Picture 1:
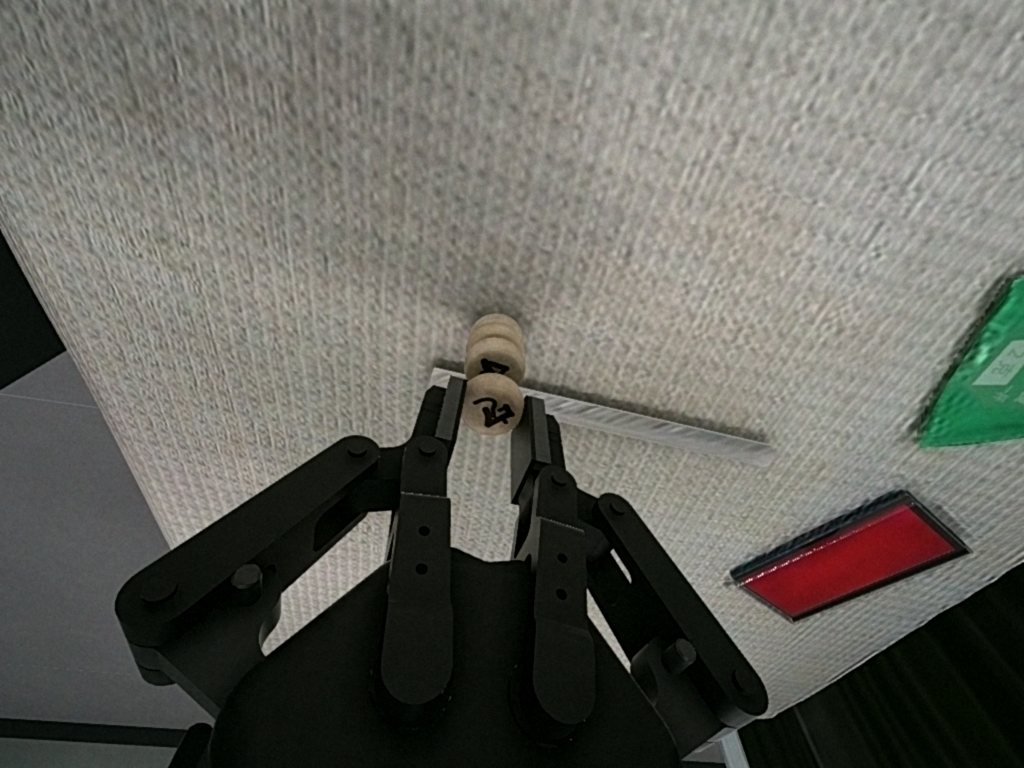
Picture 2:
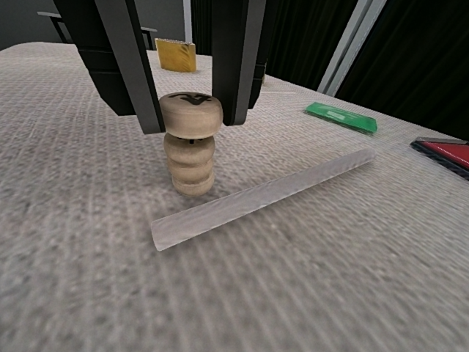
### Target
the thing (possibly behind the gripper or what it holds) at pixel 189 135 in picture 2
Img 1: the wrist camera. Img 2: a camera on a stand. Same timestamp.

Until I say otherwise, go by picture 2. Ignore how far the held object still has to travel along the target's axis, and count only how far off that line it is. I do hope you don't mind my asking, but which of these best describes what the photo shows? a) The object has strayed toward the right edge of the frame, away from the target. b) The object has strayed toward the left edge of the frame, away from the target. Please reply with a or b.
a
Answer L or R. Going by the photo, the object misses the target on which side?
R
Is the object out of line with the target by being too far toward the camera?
Yes
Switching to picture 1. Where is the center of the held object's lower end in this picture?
(492, 396)
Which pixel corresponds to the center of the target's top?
(494, 375)
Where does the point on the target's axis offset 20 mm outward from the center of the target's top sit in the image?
(491, 406)
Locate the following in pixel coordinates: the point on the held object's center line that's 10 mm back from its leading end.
(490, 411)
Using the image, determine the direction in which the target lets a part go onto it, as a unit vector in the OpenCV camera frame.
[0.01, -0.58, 0.81]
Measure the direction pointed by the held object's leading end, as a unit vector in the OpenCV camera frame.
[0.01, -0.57, 0.82]
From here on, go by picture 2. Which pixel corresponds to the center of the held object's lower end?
(193, 127)
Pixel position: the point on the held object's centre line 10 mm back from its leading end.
(191, 102)
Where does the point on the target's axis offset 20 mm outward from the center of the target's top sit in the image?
(184, 88)
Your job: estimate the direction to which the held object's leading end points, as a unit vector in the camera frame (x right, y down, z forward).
[-0.10, 0.72, 0.68]
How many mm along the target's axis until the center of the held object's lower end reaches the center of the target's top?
6.6 mm
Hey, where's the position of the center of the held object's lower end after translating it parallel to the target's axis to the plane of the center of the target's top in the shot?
(194, 140)
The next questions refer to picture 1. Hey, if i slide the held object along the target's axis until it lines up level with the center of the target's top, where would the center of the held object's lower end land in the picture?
(493, 386)
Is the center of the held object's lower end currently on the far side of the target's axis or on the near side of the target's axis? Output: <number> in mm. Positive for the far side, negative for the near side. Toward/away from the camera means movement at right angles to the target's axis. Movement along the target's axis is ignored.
+5.6
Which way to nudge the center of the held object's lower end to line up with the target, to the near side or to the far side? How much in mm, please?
5.6 mm to the near side
